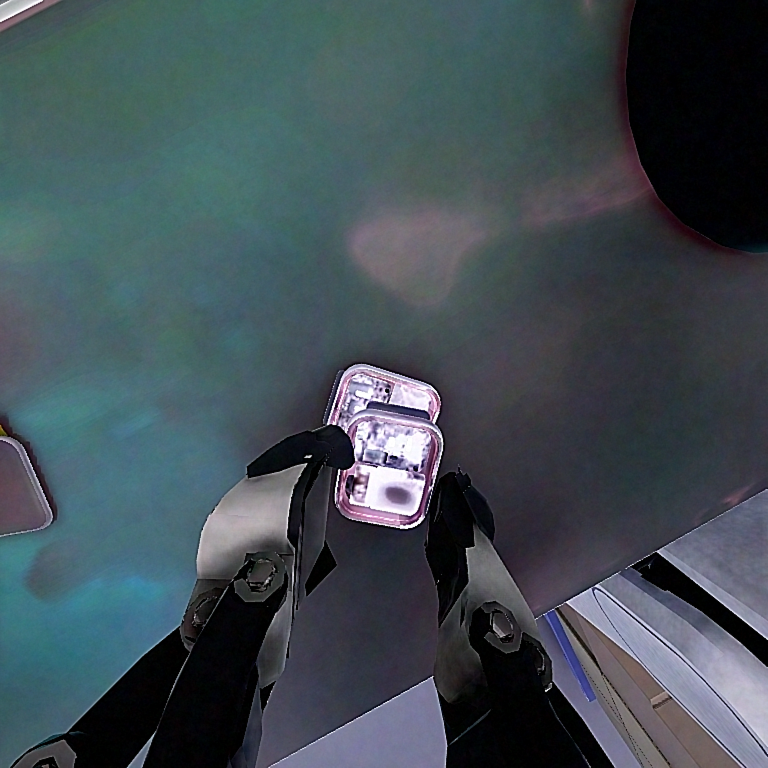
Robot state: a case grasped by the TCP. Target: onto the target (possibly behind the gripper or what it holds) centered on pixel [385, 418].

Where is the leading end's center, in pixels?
x=387, y=459

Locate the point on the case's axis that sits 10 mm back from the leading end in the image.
x=387, y=471

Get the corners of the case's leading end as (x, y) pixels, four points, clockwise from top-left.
x=358, y=397, x=439, y=412, x=413, y=516, x=340, y=503

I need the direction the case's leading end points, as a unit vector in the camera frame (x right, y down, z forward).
[0.02, -0.21, 0.98]

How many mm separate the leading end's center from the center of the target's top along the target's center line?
4 mm

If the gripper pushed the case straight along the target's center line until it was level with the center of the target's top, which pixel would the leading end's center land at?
x=386, y=455

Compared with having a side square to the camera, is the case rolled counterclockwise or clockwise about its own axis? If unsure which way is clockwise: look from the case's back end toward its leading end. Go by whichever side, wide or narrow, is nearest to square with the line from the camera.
clockwise

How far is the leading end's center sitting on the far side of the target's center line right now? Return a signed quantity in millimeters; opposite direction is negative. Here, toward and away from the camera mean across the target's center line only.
16

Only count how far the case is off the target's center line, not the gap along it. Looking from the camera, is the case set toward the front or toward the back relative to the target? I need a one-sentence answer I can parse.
It is set toward the back.

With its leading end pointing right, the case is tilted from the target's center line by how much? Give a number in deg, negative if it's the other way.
8
